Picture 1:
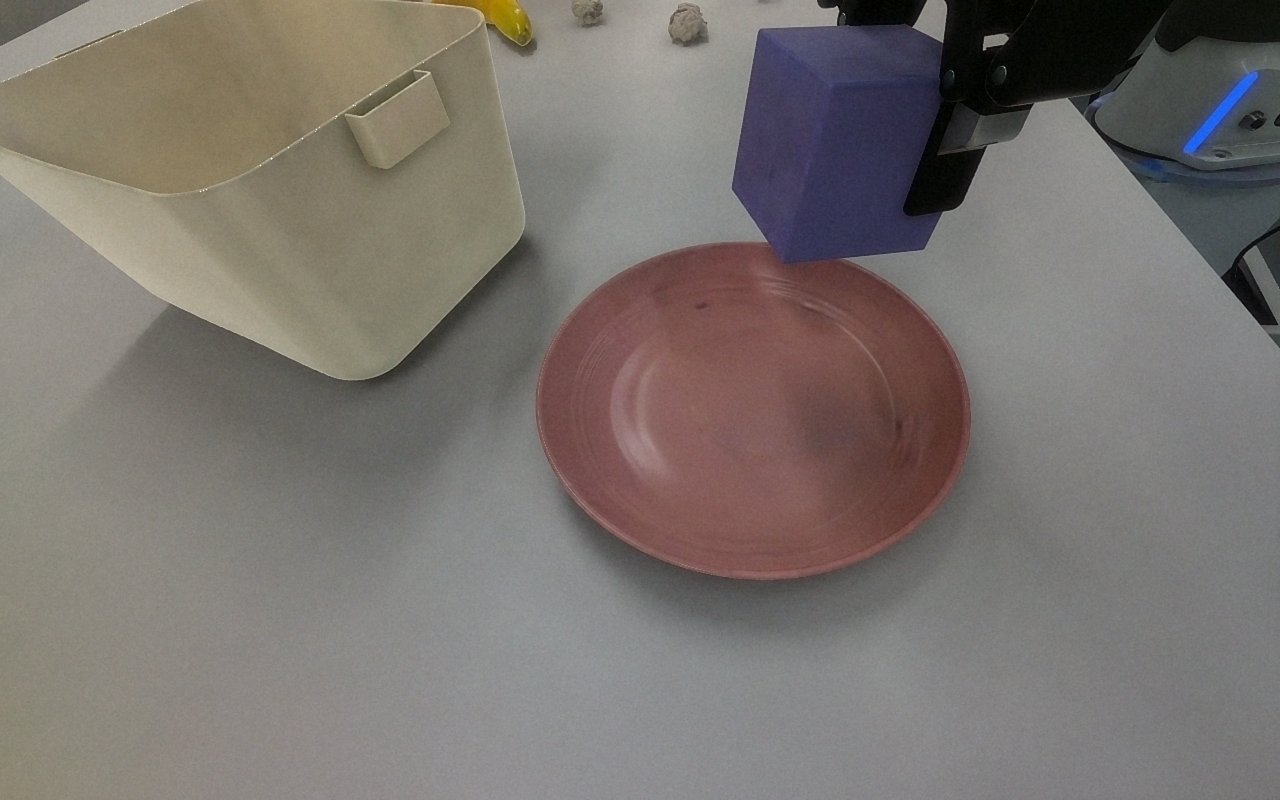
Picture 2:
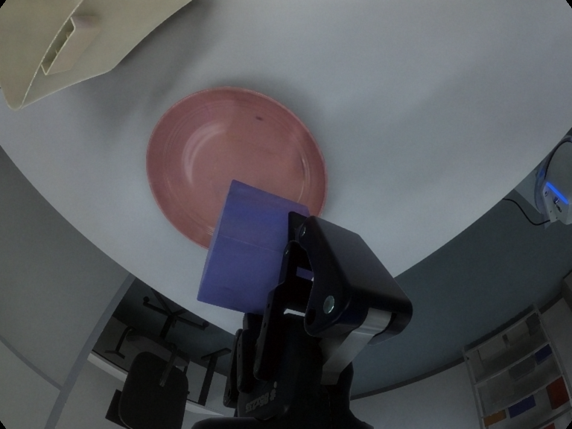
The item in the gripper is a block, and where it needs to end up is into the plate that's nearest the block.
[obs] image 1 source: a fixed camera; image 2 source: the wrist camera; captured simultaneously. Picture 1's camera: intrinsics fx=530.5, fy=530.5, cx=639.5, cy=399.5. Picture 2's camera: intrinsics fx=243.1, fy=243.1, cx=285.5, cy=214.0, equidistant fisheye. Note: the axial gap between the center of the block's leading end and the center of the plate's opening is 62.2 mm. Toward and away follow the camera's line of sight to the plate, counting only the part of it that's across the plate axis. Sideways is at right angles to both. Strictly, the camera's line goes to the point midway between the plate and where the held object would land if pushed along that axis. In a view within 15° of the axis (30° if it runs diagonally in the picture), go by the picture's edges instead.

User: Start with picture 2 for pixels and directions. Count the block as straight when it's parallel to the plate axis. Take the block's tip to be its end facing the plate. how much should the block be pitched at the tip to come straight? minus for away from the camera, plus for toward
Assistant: +4°

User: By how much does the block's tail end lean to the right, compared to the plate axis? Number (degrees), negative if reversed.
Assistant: 8

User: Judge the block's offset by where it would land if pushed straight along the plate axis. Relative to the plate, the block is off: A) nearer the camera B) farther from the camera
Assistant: A

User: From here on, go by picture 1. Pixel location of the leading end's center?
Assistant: [821, 218]

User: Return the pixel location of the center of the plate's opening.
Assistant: [740, 370]

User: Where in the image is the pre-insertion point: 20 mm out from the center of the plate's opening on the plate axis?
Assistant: [742, 341]

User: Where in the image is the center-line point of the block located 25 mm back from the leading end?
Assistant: [839, 156]

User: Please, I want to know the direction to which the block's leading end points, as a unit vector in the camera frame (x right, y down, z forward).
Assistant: [-0.02, 0.67, 0.74]

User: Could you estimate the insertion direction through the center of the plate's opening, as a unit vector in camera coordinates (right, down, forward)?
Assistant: [0.10, 0.60, 0.80]

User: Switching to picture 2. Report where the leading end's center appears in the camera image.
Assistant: [256, 224]

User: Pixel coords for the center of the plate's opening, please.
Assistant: [227, 187]

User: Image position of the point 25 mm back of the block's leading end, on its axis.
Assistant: [255, 246]

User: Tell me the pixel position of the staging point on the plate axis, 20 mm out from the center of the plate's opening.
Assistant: [221, 197]

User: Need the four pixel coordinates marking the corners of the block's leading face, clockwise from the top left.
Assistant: [232, 178], [308, 206], [275, 260], [210, 240]

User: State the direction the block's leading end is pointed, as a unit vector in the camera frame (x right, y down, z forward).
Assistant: [-0.06, -0.56, 0.83]

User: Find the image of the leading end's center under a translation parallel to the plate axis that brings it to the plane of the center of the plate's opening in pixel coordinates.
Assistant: [269, 186]

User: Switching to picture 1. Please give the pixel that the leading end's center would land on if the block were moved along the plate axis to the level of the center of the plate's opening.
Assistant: [800, 324]

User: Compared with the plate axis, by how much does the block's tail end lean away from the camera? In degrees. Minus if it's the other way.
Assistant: 7

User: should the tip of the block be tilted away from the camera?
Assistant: yes
